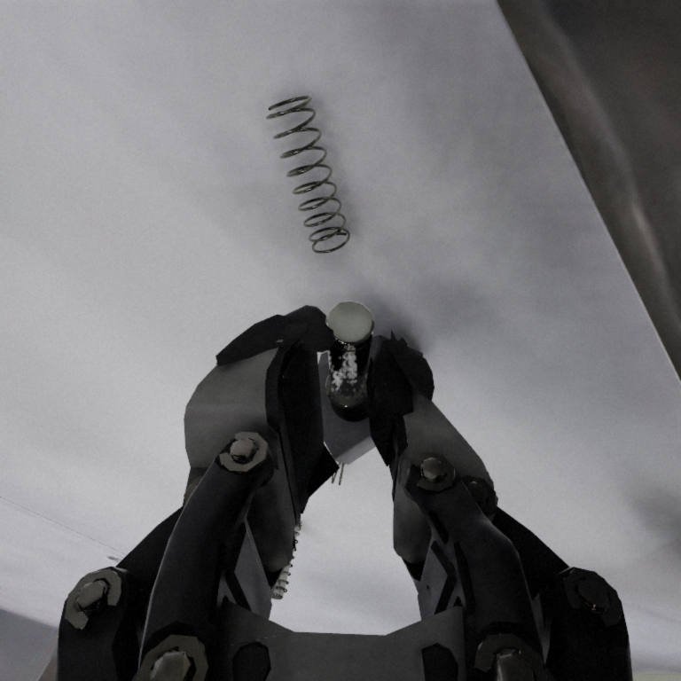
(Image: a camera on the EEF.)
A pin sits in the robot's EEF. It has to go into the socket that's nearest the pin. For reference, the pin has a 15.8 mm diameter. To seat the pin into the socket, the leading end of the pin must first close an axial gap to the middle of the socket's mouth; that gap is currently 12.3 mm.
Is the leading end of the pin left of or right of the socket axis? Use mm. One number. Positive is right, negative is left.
0
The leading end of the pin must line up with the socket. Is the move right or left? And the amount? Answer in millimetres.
0 mm
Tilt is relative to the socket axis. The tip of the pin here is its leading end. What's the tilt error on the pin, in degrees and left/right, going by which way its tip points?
16° left
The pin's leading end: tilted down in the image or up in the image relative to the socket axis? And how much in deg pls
0 deg
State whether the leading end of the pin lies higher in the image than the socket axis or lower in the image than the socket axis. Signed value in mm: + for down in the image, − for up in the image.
0
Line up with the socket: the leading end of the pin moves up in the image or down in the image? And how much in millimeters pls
0 mm
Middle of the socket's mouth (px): (354, 396)
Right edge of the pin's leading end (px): (368, 387)
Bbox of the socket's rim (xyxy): [330, 371, 380, 421]
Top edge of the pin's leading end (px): (346, 367)
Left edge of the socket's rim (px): (330, 397)
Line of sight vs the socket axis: 20 deg
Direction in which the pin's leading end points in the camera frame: [0.00, 0.38, 0.93]
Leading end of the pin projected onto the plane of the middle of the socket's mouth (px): (355, 395)
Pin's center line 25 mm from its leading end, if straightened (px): (325, 367)
